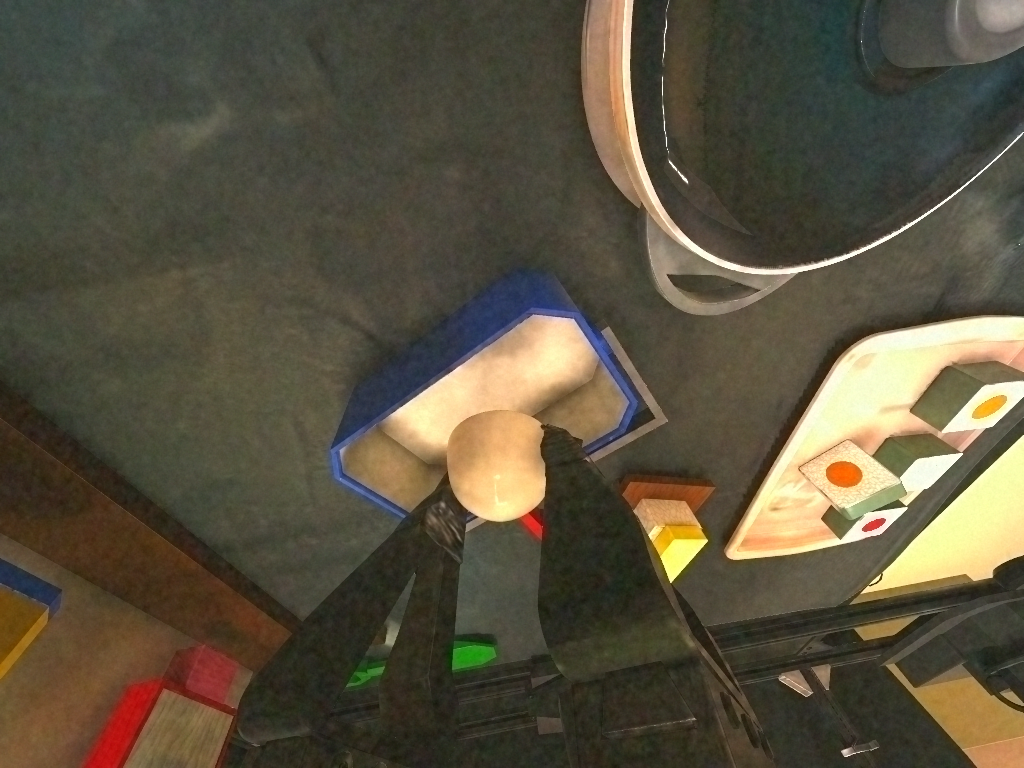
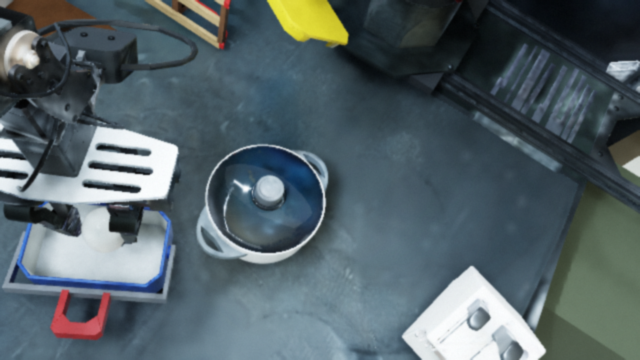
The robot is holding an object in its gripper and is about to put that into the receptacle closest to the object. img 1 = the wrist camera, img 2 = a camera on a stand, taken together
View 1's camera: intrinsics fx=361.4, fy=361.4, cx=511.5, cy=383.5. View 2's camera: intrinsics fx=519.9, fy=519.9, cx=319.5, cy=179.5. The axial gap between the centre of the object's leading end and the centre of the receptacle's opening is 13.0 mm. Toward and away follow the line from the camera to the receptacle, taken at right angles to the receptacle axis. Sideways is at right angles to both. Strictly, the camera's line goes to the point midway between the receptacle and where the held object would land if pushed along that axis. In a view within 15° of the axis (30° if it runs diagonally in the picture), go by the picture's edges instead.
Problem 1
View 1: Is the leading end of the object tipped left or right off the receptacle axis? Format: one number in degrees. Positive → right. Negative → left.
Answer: 5.3

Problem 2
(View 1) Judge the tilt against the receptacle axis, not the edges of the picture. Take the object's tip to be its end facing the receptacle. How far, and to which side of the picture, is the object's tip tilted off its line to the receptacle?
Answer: 5.3° to the right

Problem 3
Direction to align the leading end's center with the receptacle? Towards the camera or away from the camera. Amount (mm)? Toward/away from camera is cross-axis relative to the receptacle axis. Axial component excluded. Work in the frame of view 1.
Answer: away, 9.8 mm

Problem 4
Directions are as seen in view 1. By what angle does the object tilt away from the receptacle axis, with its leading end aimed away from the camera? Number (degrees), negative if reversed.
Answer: -4.3

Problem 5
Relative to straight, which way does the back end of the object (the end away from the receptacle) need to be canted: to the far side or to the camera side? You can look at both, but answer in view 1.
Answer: Camera side

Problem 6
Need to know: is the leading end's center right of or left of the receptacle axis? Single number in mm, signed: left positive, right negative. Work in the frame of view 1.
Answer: -5.7
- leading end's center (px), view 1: (500, 444)
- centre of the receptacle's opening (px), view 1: (485, 440)
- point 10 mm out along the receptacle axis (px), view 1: (486, 458)
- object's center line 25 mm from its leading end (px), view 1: (501, 503)
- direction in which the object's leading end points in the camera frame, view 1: [-0.04, -0.64, 0.76]
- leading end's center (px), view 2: (107, 232)
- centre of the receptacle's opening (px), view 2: (97, 241)
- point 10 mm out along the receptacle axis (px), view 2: (95, 237)
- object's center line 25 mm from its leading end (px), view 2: (99, 222)
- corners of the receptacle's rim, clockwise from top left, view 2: (38, 198), (169, 211), (157, 285), (16, 274)
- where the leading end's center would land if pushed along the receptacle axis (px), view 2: (110, 236)
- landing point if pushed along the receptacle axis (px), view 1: (496, 422)

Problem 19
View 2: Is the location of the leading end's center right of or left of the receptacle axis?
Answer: right

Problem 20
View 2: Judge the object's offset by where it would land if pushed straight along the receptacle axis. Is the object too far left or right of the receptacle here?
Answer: right
